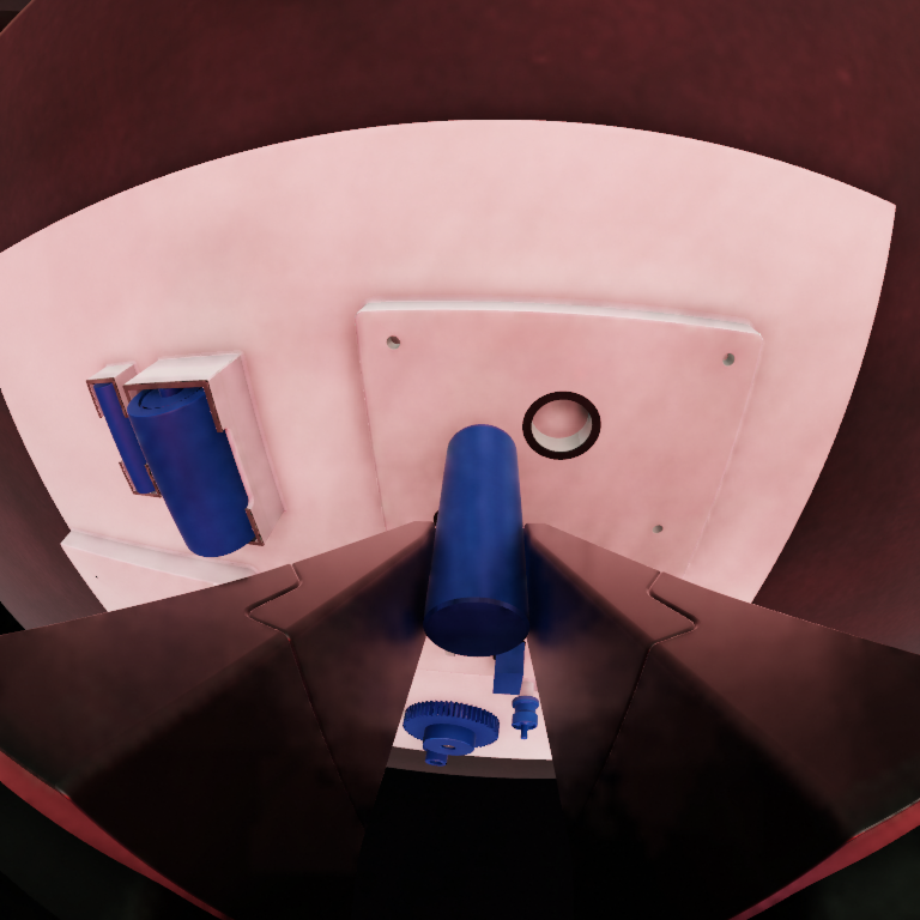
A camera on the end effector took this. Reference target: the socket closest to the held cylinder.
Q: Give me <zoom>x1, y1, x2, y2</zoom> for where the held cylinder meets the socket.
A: <zoom>300, 310, 670, 680</zoom>
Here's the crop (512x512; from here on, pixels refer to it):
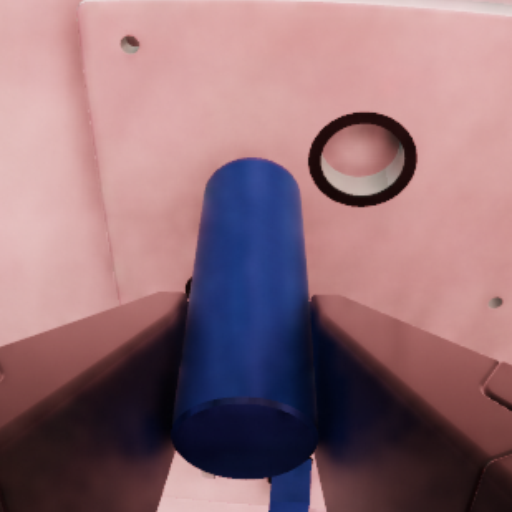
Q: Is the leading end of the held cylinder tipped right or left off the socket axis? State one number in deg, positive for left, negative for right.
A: 3
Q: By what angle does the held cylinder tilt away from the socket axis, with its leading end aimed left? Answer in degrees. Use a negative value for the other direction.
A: 3
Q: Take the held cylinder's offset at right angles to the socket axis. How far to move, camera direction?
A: 6 mm away from the camera.
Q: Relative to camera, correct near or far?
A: Far
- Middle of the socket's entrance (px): (362, 161)
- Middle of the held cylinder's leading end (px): (252, 197)
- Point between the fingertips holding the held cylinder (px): (258, 317)
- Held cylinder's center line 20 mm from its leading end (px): (250, 275)
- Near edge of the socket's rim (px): (364, 123)
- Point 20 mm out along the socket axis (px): (371, 219)
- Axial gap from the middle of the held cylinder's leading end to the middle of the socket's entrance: 22 mm
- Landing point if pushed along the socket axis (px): (260, 137)
